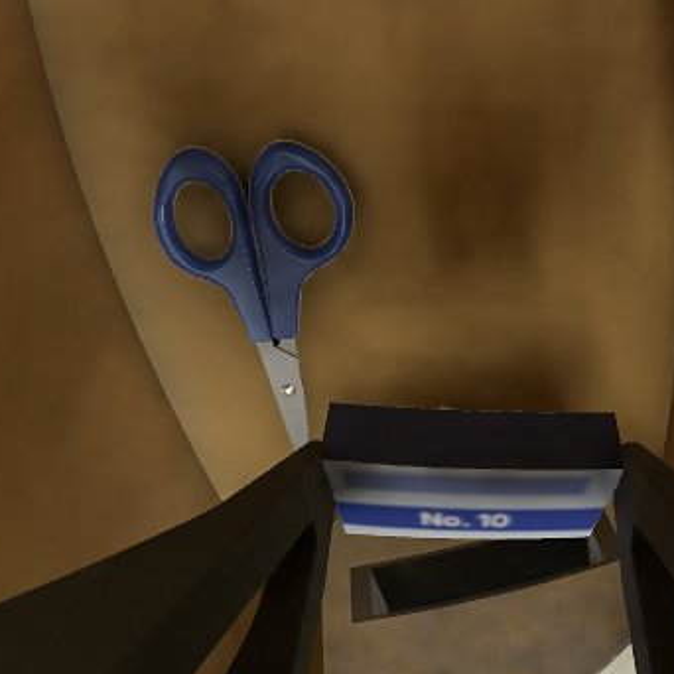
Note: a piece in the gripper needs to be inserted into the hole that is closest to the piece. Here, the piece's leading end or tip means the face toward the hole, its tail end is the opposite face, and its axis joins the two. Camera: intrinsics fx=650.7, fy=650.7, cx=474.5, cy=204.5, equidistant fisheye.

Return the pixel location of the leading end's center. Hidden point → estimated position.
(468, 512)

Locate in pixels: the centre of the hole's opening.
(484, 568)

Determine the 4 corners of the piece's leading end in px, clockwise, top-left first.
(351, 480), (582, 485), (589, 538), (344, 534)

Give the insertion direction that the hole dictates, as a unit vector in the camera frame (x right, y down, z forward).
[0.17, 0.93, 0.33]

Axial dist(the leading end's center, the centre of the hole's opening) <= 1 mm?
no

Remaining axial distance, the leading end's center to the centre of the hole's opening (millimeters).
19.4 mm

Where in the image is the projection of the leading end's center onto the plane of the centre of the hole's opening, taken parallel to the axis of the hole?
(483, 568)

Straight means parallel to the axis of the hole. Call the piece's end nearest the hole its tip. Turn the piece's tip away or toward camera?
toward

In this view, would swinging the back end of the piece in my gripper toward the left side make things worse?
No

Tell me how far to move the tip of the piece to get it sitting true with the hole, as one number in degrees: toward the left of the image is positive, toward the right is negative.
-9°

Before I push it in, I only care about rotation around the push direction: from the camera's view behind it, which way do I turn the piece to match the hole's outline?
Counterclockwise

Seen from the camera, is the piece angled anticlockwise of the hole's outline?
No
